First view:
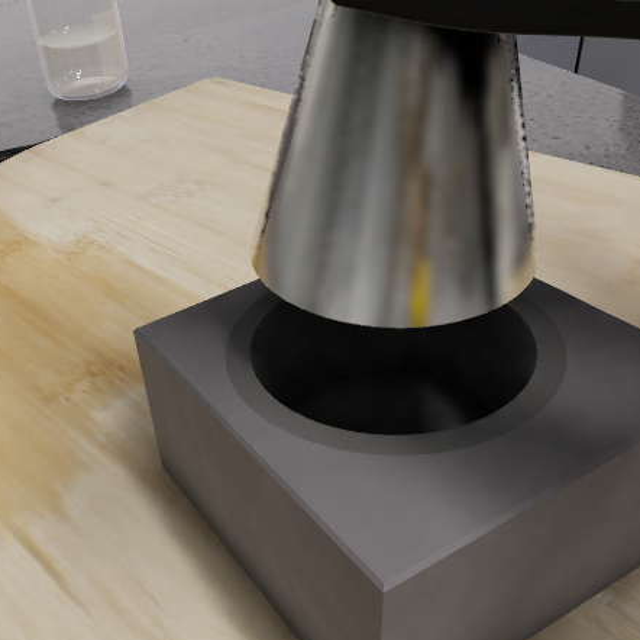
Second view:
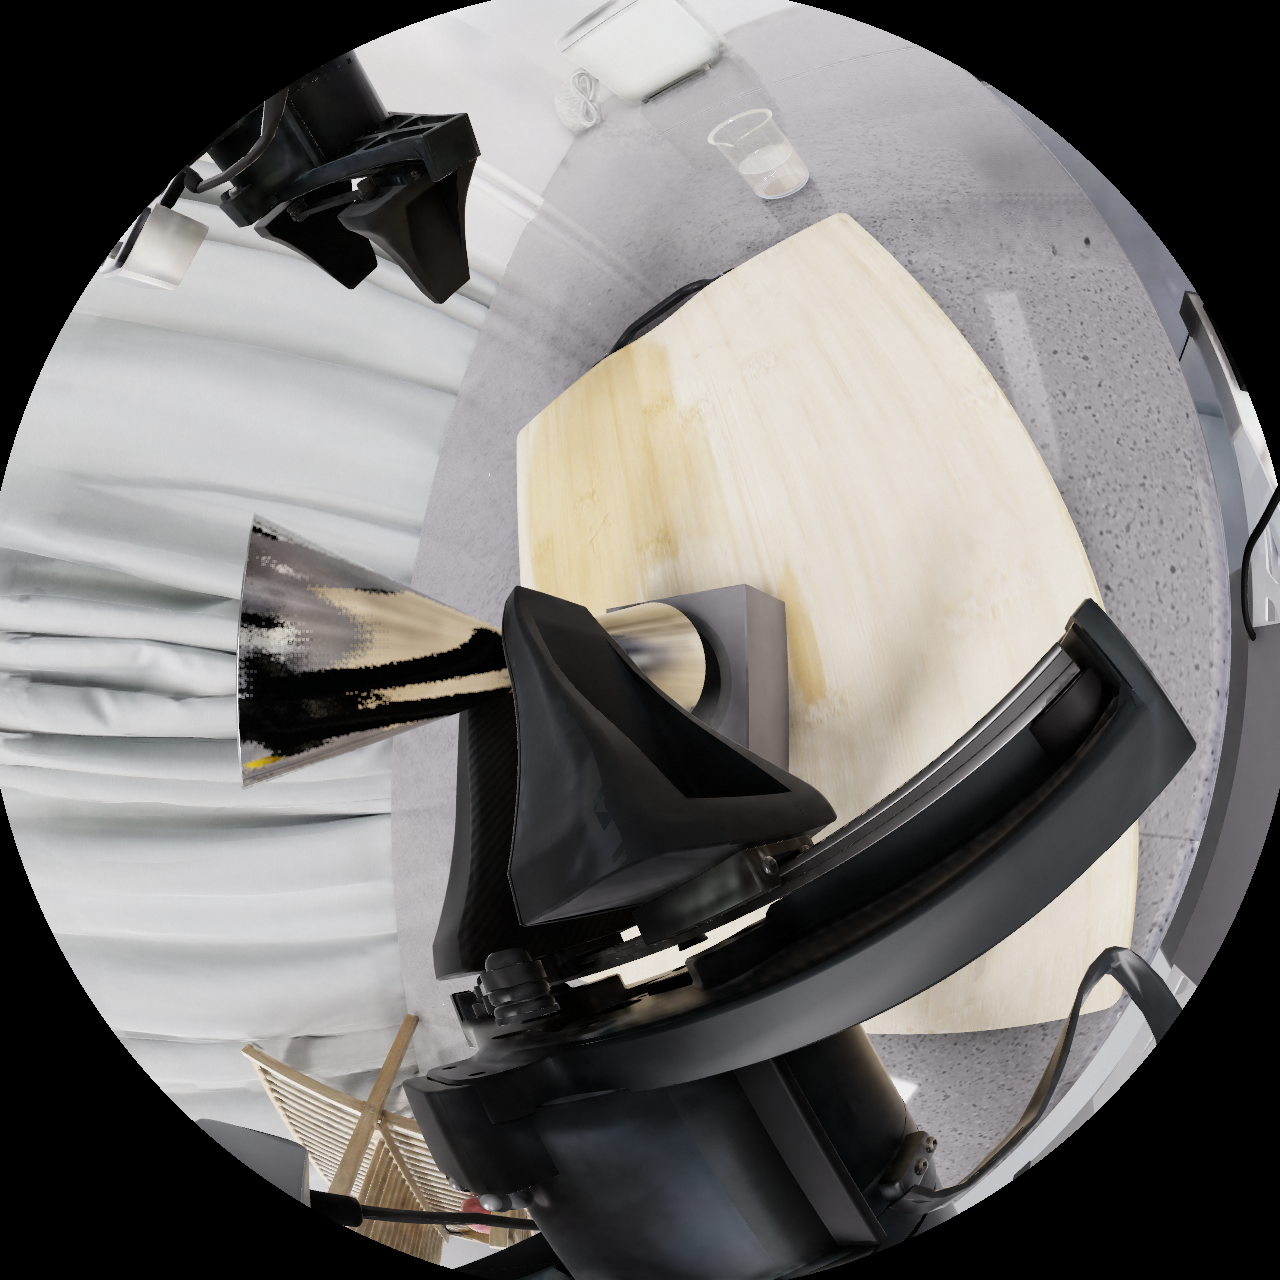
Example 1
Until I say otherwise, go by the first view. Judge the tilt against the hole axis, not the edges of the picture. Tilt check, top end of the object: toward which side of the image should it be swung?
Left
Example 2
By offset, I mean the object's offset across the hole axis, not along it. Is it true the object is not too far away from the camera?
No
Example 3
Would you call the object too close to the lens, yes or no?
No
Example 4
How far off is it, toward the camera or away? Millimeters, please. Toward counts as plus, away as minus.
-5 mm
